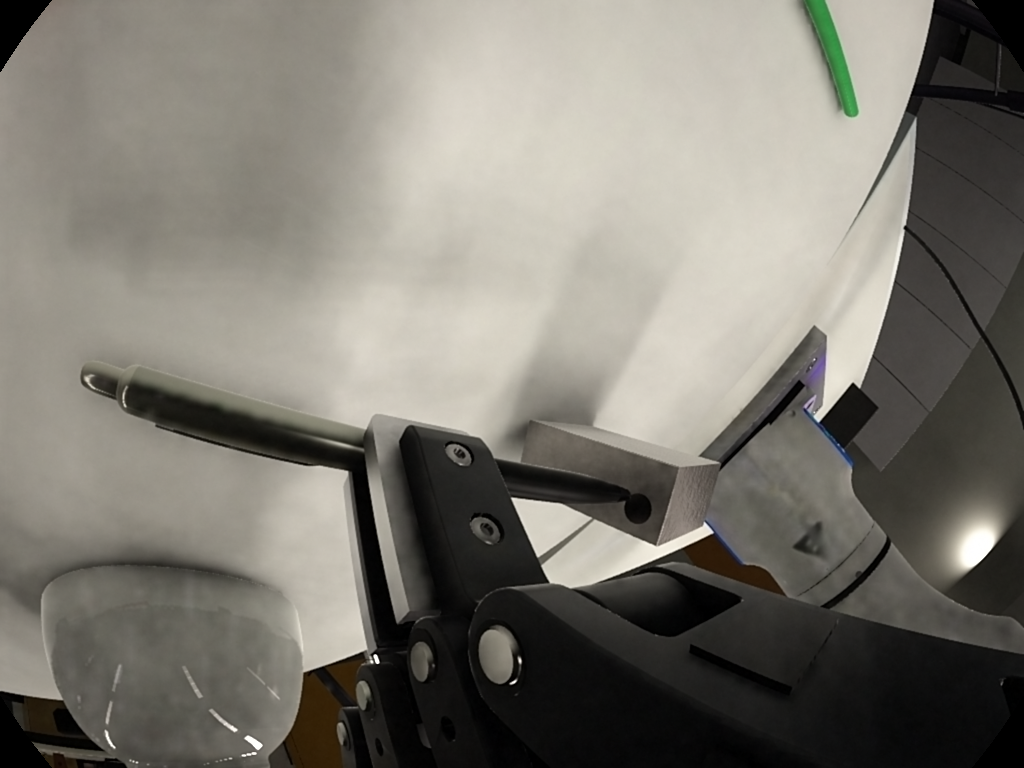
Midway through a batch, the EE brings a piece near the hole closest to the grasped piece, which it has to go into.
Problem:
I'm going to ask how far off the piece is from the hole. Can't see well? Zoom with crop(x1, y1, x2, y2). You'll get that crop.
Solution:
crop(550, 440, 670, 560)
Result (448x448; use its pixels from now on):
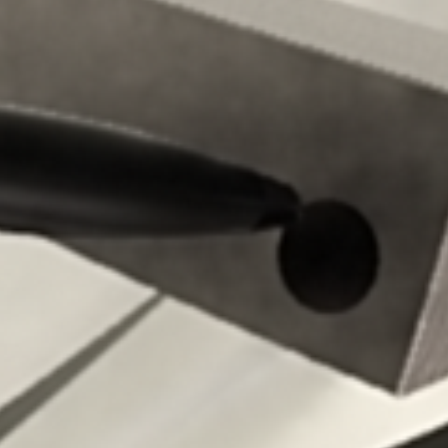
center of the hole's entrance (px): (327, 256)
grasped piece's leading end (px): (285, 206)
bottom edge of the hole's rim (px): (336, 314)
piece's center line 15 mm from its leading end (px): (161, 191)
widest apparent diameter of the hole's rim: 116 px
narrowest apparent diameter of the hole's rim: 102 px
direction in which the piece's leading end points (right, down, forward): [0.80, 0.26, 0.54]
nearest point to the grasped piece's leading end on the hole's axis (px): (312, 260)
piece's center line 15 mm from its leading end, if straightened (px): (182, 222)
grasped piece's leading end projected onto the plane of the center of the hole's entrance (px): (301, 204)
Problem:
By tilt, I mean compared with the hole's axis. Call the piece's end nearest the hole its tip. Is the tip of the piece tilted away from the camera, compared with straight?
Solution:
No
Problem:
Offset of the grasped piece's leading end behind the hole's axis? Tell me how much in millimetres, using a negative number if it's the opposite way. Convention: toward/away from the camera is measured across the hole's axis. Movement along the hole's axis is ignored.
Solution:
1.6
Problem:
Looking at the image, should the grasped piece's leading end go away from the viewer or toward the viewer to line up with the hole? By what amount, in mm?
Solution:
toward, 1.6 mm
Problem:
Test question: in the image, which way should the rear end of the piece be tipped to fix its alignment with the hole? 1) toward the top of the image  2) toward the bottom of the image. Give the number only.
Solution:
2
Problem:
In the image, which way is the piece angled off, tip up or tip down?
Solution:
Tip down
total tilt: 12 deg
